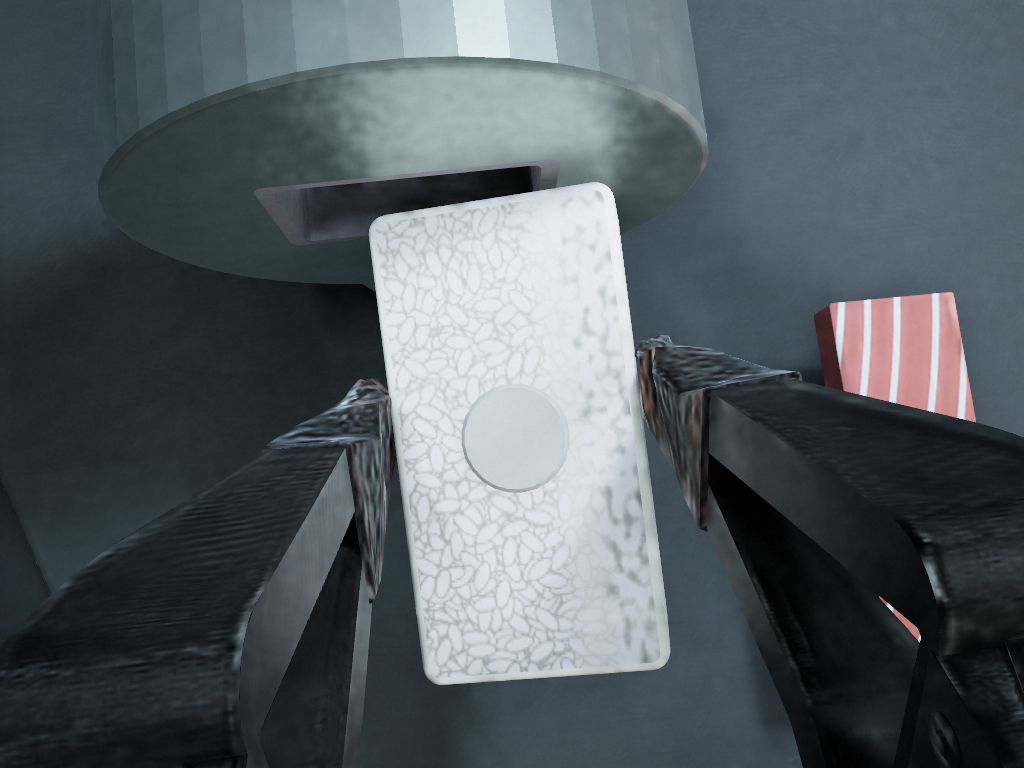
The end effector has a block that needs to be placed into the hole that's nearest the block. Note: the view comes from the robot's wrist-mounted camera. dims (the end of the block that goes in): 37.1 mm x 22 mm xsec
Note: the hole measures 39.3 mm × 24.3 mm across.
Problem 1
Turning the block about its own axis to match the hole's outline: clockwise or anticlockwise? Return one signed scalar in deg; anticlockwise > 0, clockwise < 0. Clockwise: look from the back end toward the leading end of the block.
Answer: -10
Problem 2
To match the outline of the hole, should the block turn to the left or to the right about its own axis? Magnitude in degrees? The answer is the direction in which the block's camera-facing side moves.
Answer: 10° right
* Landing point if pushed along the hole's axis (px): (495, 197)
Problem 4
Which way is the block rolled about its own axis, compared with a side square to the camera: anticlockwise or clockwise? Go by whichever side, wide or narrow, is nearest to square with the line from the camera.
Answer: Anticlockwise
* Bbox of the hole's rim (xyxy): [272, 164, 541, 241]
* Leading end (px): (497, 210)
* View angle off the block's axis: 79°
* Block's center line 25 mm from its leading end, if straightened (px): (514, 365)
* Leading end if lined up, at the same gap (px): (416, 219)
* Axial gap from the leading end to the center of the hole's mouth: 2 mm
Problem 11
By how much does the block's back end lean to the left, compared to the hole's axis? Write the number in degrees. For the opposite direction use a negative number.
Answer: -1
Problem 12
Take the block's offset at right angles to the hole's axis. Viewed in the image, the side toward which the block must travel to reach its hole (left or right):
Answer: Left
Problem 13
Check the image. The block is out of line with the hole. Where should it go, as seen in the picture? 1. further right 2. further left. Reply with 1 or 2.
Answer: 2
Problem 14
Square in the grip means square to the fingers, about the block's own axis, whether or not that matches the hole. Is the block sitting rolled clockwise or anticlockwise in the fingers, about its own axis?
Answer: Anticlockwise
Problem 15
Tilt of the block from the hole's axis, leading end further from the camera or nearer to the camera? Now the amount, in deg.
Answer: 8° nearer
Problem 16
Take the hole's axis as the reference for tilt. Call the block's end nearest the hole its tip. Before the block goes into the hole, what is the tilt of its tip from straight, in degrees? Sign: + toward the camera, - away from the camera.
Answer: +8°
